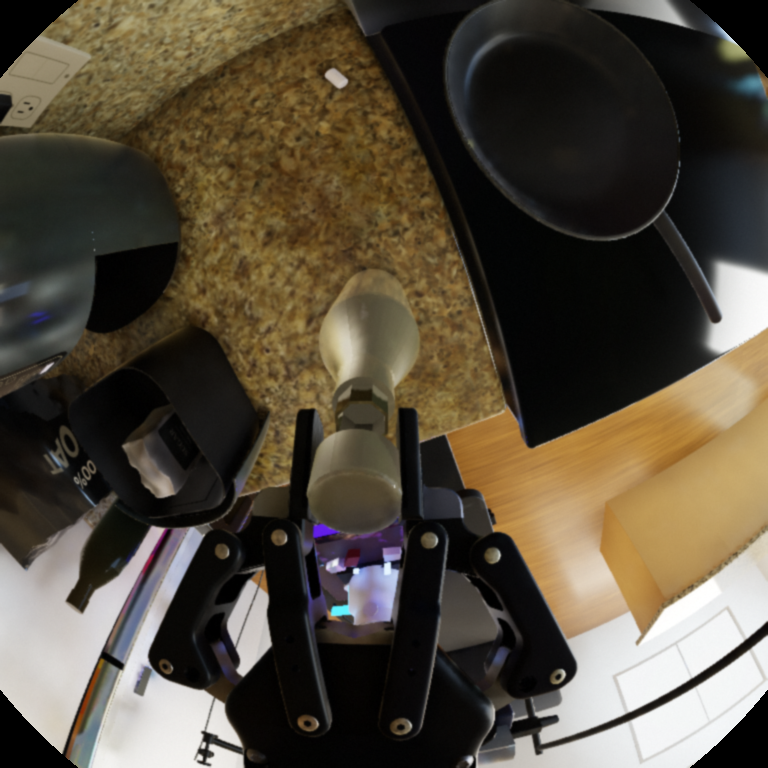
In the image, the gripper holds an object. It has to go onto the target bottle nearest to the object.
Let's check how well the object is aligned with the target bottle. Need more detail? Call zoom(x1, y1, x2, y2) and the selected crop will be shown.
zoom(270, 320, 490, 540)
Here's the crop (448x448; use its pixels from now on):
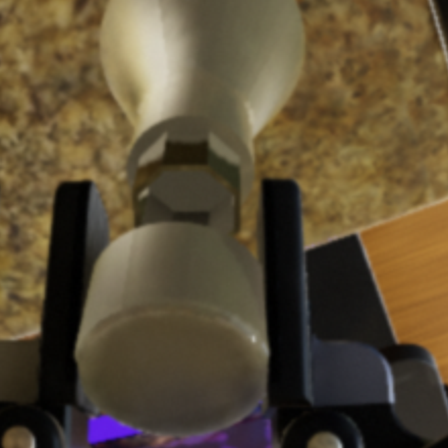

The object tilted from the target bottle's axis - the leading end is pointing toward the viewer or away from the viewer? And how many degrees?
0.0°

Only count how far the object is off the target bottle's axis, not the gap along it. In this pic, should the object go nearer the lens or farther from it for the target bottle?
Farther

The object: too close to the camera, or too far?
Too close

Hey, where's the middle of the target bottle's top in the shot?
(186, 212)

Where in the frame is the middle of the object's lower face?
(178, 296)

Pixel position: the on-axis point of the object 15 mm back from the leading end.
(173, 357)

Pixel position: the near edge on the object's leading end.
(185, 222)

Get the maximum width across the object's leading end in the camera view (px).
178 px

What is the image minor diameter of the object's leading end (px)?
136 px

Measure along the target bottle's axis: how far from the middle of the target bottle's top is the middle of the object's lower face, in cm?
3.5 cm

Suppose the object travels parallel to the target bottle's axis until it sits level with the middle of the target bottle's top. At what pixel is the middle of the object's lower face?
(187, 192)

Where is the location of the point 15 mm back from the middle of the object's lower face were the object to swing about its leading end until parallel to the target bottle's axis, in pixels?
(173, 357)

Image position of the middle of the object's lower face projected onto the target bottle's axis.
(177, 318)
